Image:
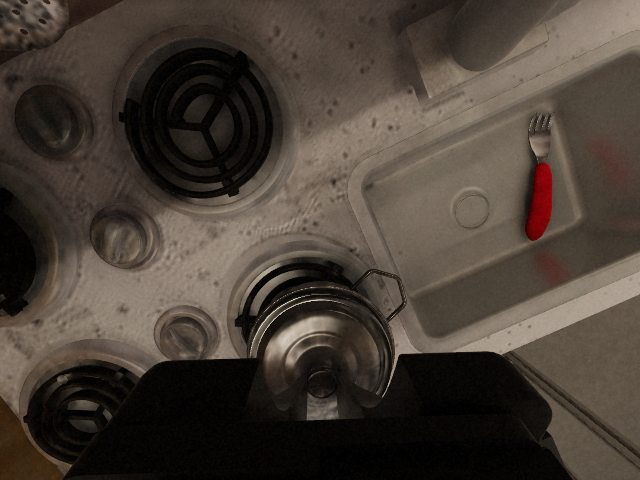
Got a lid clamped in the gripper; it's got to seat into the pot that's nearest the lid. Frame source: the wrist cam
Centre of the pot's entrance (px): [321, 356]
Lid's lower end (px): [320, 362]
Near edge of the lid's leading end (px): [318, 292]
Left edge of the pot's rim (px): [249, 359]
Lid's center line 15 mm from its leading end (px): [321, 377]
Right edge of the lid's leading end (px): [391, 359]
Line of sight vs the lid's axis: 31 degrees
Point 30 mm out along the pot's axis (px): [322, 391]
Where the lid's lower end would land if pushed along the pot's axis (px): [320, 355]

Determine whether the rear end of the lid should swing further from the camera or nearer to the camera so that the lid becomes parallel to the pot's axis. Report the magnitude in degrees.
5 degrees further

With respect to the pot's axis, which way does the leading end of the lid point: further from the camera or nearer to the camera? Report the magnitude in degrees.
5 degrees further
